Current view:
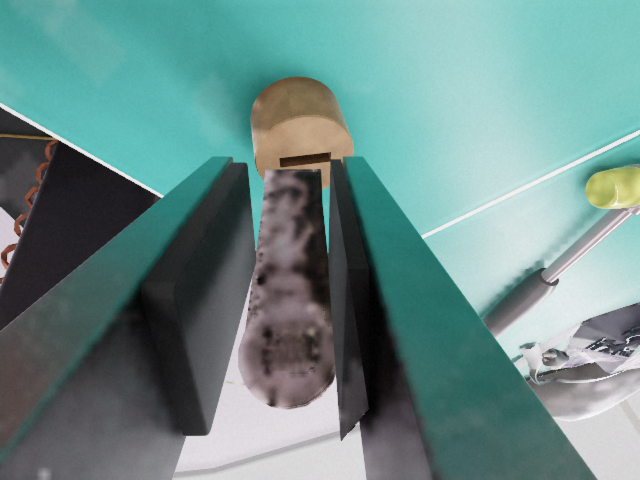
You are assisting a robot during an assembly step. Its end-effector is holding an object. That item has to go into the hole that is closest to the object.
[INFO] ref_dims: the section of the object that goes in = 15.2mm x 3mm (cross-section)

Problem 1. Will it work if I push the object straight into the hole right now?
Not yet. Swing the object's rear end 10 degrees right and 6 degrees toward the camera, pivoting on its leading end. Shift the object 4.1 mm right and 9.7 mm away from the camera. Then push it straight in.
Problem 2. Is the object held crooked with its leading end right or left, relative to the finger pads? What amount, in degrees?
0 degrees
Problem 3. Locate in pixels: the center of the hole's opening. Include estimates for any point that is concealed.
(305, 159)
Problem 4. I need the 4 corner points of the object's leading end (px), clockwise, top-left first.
(264, 168), (321, 168), (321, 175), (266, 176)
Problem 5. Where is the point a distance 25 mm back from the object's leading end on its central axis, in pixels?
(291, 258)
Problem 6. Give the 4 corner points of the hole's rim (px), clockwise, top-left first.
(279, 158), (331, 152), (330, 161), (280, 167)
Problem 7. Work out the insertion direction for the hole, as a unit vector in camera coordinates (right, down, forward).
[-0.18, -0.80, 0.57]
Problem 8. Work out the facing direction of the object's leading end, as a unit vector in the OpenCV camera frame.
[-0.02, -0.87, 0.49]
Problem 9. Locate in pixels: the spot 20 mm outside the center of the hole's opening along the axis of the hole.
(317, 208)
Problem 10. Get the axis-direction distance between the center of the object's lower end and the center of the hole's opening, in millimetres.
14.6
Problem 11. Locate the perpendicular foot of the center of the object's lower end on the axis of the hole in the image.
(313, 193)
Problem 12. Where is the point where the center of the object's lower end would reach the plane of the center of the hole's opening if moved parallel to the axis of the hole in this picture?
(286, 137)
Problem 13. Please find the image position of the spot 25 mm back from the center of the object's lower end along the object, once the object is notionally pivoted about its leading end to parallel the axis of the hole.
(309, 249)
